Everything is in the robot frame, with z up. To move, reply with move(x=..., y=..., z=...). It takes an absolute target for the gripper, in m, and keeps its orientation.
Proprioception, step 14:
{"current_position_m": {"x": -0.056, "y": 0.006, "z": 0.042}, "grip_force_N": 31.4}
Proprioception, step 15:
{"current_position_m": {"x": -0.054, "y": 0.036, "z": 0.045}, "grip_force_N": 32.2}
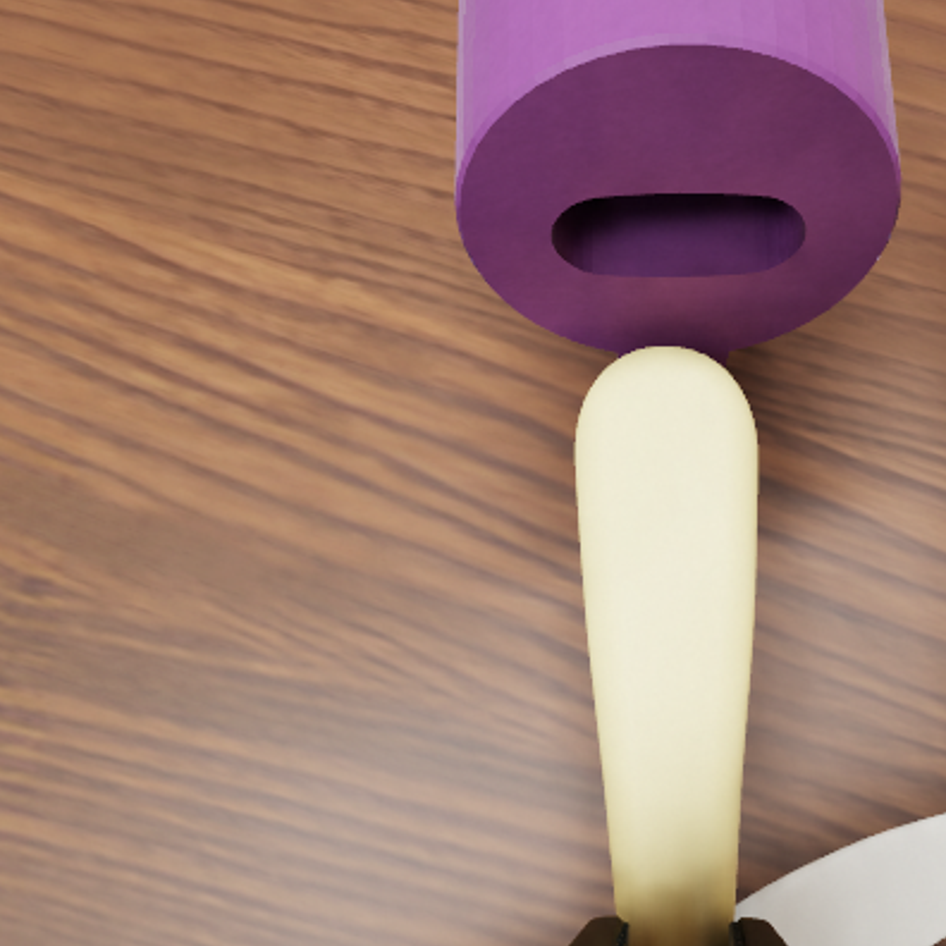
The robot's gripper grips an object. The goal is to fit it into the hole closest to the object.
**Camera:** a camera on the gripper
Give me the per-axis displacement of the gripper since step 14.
{"x": 0.002, "y": 0.030, "z": 0.003}
